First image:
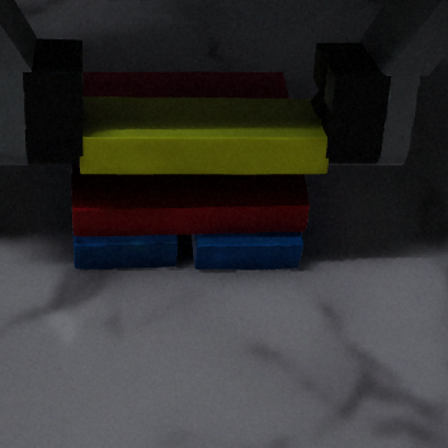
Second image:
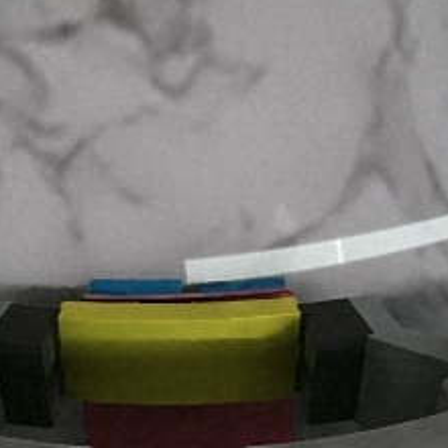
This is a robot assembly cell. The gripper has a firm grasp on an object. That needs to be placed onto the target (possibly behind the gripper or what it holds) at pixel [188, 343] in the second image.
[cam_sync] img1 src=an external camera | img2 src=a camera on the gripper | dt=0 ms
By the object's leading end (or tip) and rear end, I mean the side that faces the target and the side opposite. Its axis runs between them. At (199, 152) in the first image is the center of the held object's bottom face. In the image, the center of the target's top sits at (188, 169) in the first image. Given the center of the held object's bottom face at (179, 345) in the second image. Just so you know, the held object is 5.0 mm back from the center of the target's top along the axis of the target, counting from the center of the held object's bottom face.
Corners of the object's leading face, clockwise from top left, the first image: (80, 131), (307, 132), (327, 174), (79, 174)
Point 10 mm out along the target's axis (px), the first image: (191, 129)
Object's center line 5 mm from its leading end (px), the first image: (201, 126)
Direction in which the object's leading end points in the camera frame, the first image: [-0.04, 0.86, 0.50]
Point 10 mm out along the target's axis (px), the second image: (189, 354)
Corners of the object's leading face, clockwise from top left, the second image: (62, 300), (295, 296), (289, 378), (71, 381)
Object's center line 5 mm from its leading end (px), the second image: (179, 359)
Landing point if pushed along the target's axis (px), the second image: (179, 340)
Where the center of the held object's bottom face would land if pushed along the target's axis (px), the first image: (198, 172)
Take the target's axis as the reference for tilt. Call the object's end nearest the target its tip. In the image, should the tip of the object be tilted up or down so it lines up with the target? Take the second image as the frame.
down
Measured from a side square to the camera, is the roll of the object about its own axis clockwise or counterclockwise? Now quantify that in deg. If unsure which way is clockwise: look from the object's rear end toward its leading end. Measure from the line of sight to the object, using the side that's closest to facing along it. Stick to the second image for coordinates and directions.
Counterclockwise, 1°
